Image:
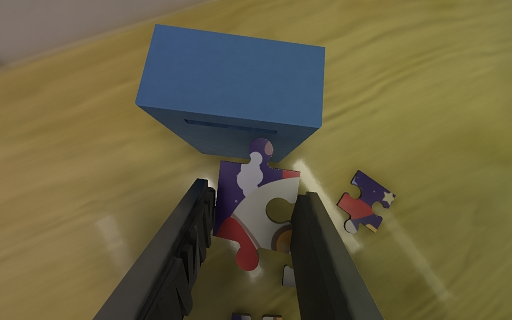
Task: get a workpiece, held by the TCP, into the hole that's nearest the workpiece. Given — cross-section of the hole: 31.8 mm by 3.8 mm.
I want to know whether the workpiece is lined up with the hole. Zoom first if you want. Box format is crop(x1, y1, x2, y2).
crop(60, 10, 370, 320)
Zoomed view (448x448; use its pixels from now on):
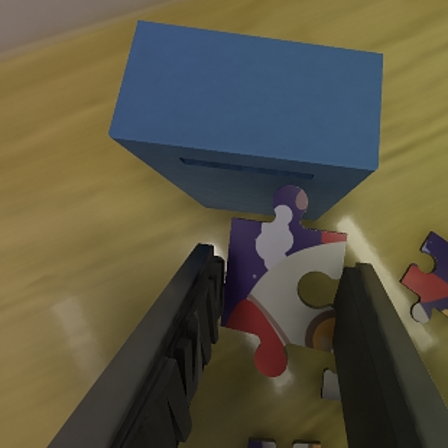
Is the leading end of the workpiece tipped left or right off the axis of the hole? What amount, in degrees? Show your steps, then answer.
Leading end at [292, 184]
50 mm back along its center line: [269, 369]
If it were straight, that would be at [268, 402]
The difference has a component of 1.8 px right
At about 4.07 px/mm, that's 1.8 / 4.07 = 0.4 mm
Its rear end leans asin(0.4 / 50) = 0° that way
Answer: 0°
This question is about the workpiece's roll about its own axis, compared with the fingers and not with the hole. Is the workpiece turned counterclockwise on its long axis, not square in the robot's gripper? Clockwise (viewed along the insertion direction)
yes
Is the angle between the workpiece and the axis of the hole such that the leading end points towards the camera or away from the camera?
towards
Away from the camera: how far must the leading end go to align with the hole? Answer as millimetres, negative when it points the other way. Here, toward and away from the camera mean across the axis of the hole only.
-3.2
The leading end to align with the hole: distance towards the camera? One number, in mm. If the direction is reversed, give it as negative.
3.2
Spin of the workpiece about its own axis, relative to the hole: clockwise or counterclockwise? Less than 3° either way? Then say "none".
counterclockwise
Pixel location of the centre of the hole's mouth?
[247, 169]
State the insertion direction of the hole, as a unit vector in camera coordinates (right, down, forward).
[0.11, -0.98, 0.17]
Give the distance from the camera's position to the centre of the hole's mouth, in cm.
5.8 cm
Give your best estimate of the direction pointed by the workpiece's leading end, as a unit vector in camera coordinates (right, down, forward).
[0.12, -0.99, -0.07]
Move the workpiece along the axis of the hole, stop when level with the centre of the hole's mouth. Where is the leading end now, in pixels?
[293, 179]
